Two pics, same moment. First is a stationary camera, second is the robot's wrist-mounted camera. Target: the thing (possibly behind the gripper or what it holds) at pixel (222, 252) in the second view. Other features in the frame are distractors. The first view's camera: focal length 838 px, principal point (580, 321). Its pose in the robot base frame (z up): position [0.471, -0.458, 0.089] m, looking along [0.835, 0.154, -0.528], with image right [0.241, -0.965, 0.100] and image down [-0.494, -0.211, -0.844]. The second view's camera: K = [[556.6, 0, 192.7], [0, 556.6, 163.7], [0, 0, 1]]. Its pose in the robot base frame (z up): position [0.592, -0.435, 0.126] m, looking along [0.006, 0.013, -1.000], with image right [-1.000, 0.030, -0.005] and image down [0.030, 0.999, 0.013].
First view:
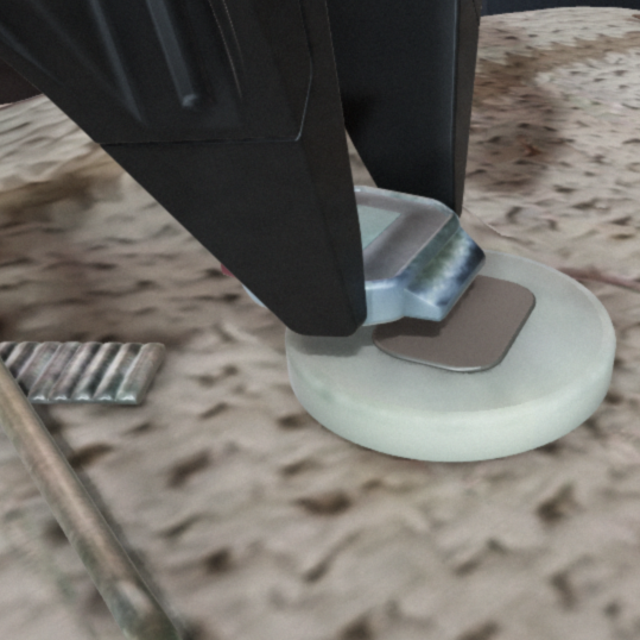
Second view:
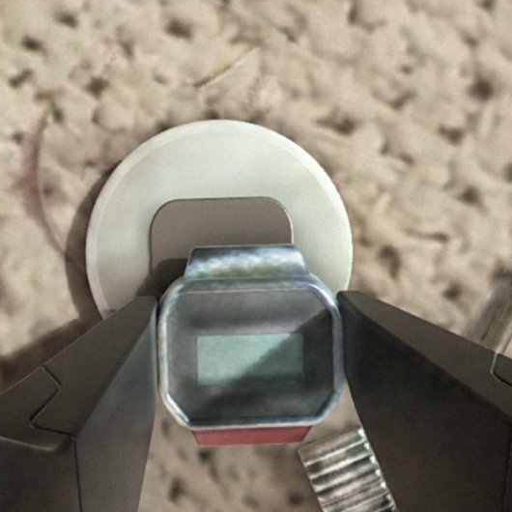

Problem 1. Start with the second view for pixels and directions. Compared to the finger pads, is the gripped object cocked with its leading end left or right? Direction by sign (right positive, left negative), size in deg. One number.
0
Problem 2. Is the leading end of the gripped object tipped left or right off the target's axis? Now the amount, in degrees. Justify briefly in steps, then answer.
Leading end at (246, 341)
10 mm back along its center line: (252, 360)
If it were straight, that would be at (251, 360)
The difference has a component of 0.5 px right
At about 5.64 px/mm, that's 0.5 / 5.64 = 0.1 mm
Its back end leans asin(0.1 / 10) = 1° that way, so its leading end points left
Answer: left, 1°
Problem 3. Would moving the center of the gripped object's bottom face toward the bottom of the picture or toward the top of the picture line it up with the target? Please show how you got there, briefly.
Leading end at (246, 341), target at (222, 252)
Gap along the axis ≈ 7.0 mm
Pushed straight on, it lands at (243, 330)
Its miss has a component of 78.3 px toward the bottom of the picture
Scale that way ≈ 4.8 px/mm
Offset = 78.3 / 4.8 = 16.3 mm
Answer: up
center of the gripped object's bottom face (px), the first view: (358, 269)
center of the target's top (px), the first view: (458, 314)
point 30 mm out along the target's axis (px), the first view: (462, 149)
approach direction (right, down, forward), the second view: [0.01, -0.01, 1.00]
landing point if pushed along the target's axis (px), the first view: (359, 305)
